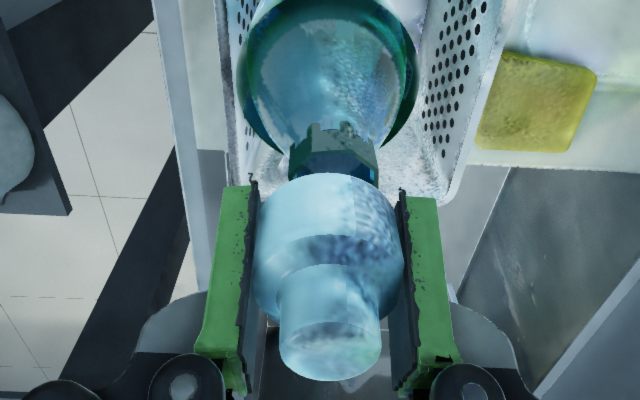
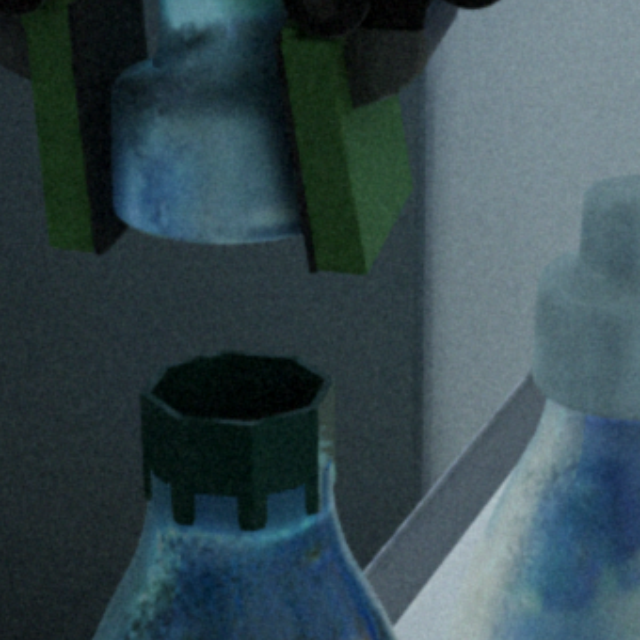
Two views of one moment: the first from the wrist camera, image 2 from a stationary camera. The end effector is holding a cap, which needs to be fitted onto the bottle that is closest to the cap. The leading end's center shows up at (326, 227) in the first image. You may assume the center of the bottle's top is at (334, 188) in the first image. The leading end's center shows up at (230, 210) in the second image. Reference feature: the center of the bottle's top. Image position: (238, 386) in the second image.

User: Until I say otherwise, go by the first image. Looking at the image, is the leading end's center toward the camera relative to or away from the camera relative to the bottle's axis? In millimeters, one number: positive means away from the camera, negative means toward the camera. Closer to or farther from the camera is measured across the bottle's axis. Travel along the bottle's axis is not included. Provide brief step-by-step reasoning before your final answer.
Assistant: The first image: leading end at (326, 227), bottle at (334, 188)
The second image: leading end at (230, 210), bottle at (238, 386)
Let g be the gap along the axis, d the offset away from the first image's camera, and s the offset to the right in the first image
s ≈ -2.7 mm
In the first image it looks 9.7 mm out along the axis: 0.6 g + 0.8 d + 0.01 s = 9.7
In the second image it looks 26.2 mm out along the axis: 0.92 g - 0.38 d - 0.11 s = 26.2
Solving: g = 25.3 mm, d = -6.8 mm
Answer: -6.8
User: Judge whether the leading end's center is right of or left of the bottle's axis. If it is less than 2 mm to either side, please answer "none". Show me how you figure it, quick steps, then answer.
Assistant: Leading end at (326, 227), bottle at (334, 188)
Gap along the axis ≈ 25.3 mm
Pushed straight on, it lands at (324, 169)
Its miss has a component of 8.9 px left
Scale that way ≈ 3.31 px/mm
Offset = 8.9 / 3.31 = 2.7 mm
Answer: left
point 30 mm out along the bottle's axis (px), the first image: (338, 259)
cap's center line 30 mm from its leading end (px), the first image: (329, 329)
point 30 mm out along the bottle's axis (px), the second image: (233, 196)
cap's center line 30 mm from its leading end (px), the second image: (226, 11)
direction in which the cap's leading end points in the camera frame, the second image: [0.00, 0.93, 0.37]
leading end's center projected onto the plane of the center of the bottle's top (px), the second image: (234, 367)
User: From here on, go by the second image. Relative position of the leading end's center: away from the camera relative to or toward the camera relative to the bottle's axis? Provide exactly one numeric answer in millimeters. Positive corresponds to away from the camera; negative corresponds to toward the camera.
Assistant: 7.5
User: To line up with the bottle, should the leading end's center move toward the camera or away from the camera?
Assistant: toward
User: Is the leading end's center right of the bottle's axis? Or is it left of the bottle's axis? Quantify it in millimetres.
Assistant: left, 0.6 mm
